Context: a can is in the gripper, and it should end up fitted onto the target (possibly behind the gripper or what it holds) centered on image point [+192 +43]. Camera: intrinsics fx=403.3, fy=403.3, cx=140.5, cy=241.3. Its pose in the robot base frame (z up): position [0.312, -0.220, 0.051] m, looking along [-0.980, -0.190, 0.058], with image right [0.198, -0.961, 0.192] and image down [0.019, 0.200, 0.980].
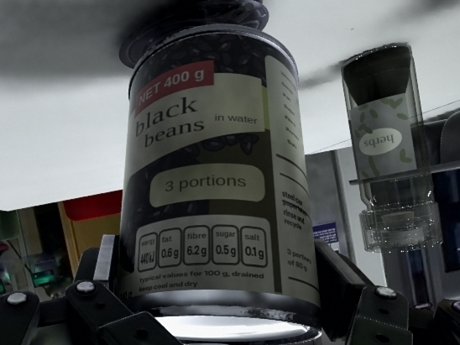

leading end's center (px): [210, 93]
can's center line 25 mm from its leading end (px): [211, 140]
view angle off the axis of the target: 69°
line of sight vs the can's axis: 49°
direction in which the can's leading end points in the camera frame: [0.05, -0.93, 0.35]
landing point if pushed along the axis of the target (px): [201, 41]
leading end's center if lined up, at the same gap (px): [201, 95]

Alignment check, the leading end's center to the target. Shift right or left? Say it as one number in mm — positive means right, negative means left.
-3.9

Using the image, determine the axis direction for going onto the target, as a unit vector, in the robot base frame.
[0.00, 0.00, -1.00]

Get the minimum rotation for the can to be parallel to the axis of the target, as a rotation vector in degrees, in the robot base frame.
[18, -21, 0]

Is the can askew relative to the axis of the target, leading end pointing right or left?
right

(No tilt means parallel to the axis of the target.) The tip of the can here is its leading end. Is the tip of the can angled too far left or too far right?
Too far right

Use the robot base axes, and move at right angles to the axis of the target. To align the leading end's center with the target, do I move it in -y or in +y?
+y

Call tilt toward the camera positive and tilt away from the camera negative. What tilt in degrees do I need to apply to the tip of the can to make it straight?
+27°
